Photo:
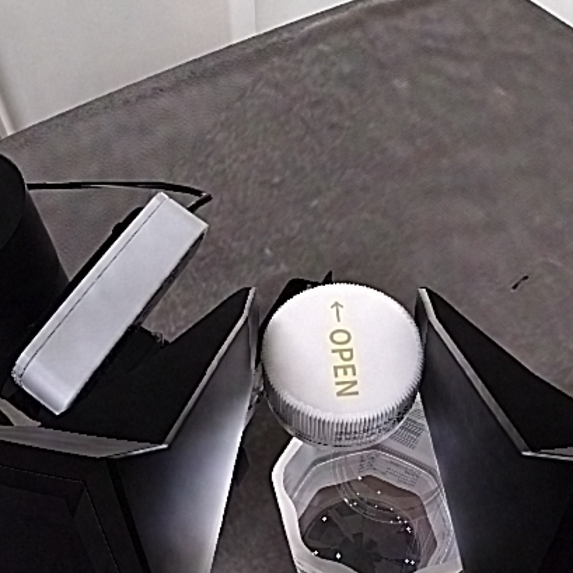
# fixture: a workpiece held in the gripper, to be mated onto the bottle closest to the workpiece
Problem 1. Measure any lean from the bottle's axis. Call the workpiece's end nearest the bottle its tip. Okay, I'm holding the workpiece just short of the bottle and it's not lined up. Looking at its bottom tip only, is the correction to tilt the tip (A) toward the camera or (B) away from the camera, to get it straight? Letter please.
B
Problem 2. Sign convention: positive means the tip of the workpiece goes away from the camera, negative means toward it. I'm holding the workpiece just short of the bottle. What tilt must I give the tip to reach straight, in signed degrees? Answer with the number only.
4
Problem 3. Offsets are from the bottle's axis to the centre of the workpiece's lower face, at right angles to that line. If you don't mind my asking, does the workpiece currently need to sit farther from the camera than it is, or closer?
closer
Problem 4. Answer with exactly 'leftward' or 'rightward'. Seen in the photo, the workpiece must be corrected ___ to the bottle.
rightward
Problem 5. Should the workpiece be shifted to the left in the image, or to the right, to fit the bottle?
It should be shifted to the right.
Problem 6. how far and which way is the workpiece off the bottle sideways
15.0 mm left
